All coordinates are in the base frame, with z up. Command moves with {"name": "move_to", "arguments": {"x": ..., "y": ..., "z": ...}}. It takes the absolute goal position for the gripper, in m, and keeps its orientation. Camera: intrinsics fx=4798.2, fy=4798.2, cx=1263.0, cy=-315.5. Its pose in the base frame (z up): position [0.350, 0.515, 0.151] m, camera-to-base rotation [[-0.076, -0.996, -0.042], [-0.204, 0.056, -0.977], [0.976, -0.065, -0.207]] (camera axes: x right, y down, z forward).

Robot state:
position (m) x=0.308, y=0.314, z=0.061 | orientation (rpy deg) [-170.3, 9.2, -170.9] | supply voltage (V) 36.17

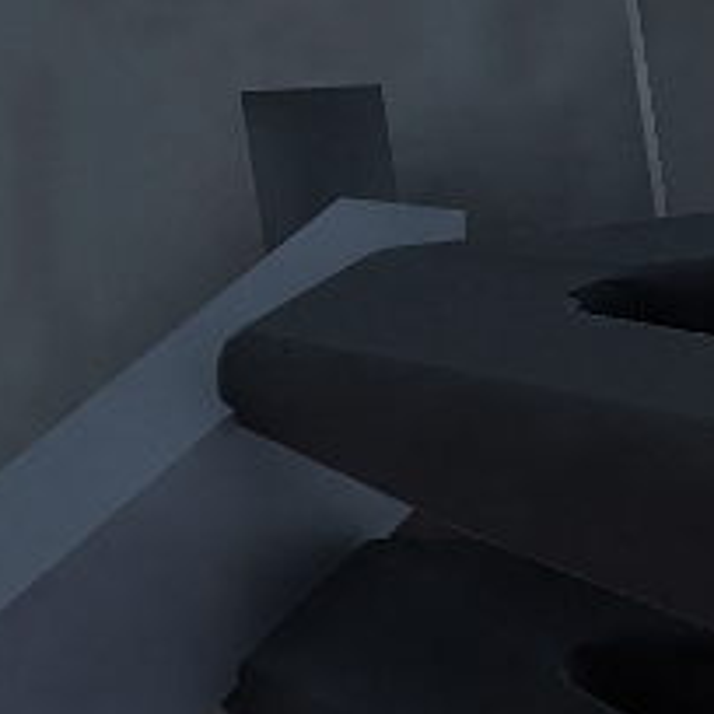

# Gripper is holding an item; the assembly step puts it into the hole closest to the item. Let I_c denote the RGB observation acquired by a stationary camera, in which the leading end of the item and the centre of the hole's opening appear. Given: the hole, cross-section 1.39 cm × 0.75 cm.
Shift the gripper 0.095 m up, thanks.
{"name": "move_to", "arguments": {"x": 0.308, "y": 0.314, "z": 0.156}}

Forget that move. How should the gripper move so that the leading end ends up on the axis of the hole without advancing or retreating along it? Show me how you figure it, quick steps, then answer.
Now at x=0.308, y=0.314, z=0.061
Move by x=0.004, y=0.001, z=-0.005
x: 0.308 + 0.004 = 0.312
y: 0.314 + 0.001 = 0.315
z: 0.061 - 0.005 = 0.056
=> {"name": "move_to", "arguments": {"x": 0.312, "y": 0.315, "z": 0.056}}
